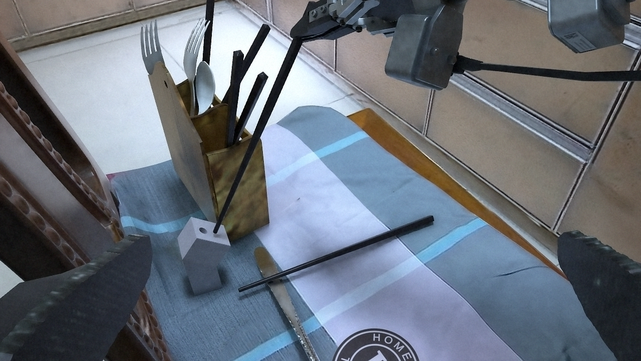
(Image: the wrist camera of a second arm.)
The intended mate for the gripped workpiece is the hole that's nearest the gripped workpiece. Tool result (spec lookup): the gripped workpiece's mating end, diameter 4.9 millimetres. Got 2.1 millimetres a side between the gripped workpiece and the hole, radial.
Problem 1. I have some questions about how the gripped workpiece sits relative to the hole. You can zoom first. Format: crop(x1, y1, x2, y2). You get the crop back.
crop(150, 180, 250, 280)
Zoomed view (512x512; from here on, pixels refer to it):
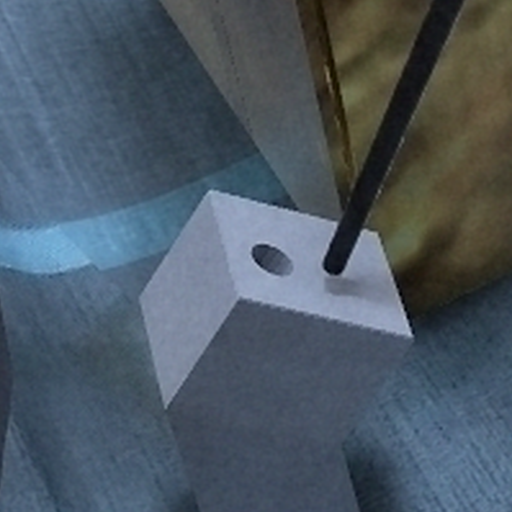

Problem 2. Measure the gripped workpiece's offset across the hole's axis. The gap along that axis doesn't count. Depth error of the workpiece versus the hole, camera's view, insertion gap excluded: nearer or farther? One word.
farther

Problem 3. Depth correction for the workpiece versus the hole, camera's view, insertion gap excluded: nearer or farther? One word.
nearer

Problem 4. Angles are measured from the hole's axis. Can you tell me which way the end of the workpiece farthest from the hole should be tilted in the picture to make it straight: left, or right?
Right

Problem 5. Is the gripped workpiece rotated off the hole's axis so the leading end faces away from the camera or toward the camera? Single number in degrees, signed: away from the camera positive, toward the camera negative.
0

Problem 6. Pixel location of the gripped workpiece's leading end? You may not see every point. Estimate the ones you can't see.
[331, 270]

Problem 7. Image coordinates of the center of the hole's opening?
[272, 260]

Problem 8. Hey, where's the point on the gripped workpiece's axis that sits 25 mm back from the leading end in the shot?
[376, 166]

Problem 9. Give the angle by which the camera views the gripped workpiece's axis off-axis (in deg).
59°

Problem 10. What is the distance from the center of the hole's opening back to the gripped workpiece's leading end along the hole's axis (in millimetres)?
3.8 mm

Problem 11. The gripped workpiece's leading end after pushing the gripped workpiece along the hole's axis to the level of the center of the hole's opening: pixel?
[322, 284]

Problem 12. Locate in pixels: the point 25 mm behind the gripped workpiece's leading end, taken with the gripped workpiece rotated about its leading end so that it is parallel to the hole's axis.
[394, 177]
